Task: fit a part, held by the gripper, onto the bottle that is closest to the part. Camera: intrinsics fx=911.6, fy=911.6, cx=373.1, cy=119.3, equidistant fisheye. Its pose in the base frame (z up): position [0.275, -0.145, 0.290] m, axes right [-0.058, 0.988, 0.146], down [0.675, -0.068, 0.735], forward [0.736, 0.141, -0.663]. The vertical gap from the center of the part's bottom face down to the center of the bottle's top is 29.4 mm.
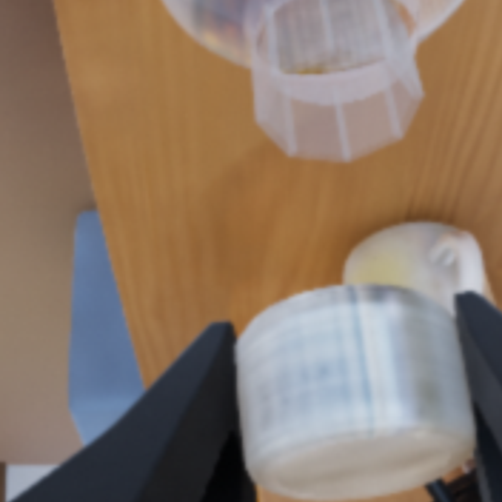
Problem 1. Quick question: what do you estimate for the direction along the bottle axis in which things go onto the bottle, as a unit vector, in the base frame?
[0.00, 0.00, -1.00]
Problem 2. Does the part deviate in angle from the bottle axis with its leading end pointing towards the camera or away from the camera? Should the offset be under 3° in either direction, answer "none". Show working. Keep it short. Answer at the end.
Leading end at (344, 332)
10 mm back along its center line: (354, 401)
If it were straight, that would be at (354, 400)
The difference has a component of 0.8 px away from the camera
At about 3.21 px/mm, that's 0.8 / 3.21 = 0.2 mm
Its rear end leans asin(0.2 / 10) = 1° that way, so its leading end points towards the camera
=> none
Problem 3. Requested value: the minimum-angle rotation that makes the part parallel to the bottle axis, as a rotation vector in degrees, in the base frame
[0, -1, 0]
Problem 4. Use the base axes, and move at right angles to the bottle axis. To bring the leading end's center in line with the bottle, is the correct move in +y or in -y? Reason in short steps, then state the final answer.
Move right ≈ 4.1 mm, along [-0.12, 0.99, 0.00]
Move away from the camera ≈ -11.1 mm, along [0.99, 0.12, 0.00]
y: 4.1 × 0.99 + -11.1 × 0.12 = 2.7 mm
=> +y
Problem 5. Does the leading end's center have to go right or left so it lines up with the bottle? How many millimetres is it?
4.1 mm right
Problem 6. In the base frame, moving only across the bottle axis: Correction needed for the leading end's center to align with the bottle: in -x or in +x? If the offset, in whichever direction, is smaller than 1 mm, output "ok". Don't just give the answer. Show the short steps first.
Move right ≈ 4.1 mm, along [-0.12, 0.99, 0.00]
Move away from the camera ≈ -11.1 mm, along [0.99, 0.12, 0.00]
x: 4.1 × -0.12 + -11.1 × 0.99 = -11.5 mm
=> -x
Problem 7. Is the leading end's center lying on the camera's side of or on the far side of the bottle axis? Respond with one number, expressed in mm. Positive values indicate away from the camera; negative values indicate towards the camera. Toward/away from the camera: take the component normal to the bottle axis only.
11.1
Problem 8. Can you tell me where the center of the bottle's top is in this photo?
(339, 109)
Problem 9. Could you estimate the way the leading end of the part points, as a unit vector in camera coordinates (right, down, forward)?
[-0.14, -0.75, 0.64]
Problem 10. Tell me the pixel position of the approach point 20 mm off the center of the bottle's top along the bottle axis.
(358, 223)
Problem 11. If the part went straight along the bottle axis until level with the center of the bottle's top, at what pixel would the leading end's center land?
(319, 162)
